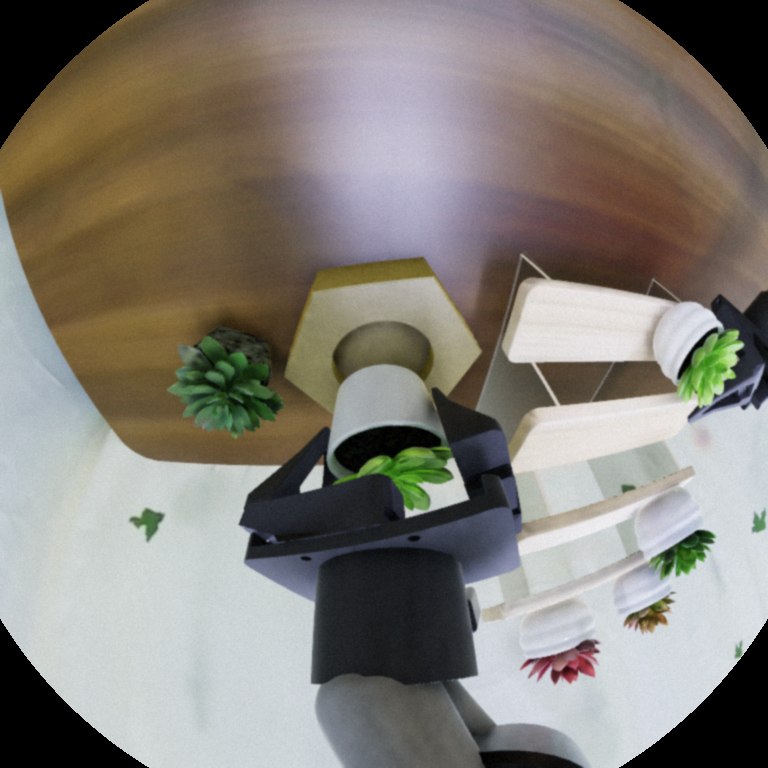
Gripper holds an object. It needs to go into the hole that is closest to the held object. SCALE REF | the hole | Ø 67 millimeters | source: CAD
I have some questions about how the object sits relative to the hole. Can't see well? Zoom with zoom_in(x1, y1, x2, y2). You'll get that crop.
zoom_in(270, 290, 520, 540)
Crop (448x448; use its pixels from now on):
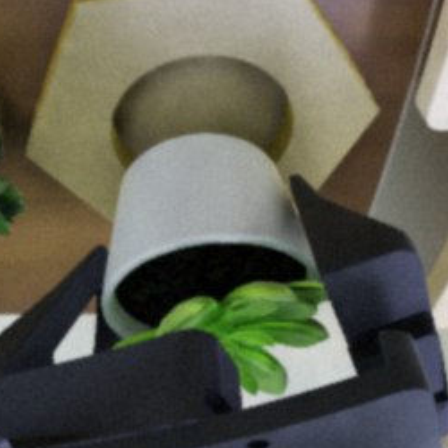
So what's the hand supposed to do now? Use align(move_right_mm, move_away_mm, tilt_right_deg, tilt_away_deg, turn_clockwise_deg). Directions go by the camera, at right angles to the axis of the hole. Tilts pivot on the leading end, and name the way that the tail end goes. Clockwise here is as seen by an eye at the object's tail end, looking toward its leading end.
align(3.7, -19.1, 0, 0, 0)
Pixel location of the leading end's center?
[200, 191]
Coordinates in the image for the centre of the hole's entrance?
[203, 133]
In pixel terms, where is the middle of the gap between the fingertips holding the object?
[200, 224]
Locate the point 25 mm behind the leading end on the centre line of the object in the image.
[206, 243]
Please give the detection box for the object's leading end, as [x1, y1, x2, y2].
[121, 130, 277, 241]
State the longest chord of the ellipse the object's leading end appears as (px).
157
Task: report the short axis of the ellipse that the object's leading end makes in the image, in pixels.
109
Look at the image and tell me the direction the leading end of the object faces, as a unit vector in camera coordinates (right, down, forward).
[-0.09, -0.69, 0.72]
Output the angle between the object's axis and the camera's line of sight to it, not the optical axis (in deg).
46
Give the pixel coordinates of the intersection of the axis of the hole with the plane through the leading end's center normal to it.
[205, 152]
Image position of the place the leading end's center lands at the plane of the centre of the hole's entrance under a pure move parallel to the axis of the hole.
[197, 171]
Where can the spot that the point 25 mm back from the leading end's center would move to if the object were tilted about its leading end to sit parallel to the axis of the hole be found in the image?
[206, 244]
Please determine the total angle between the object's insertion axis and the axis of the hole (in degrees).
0
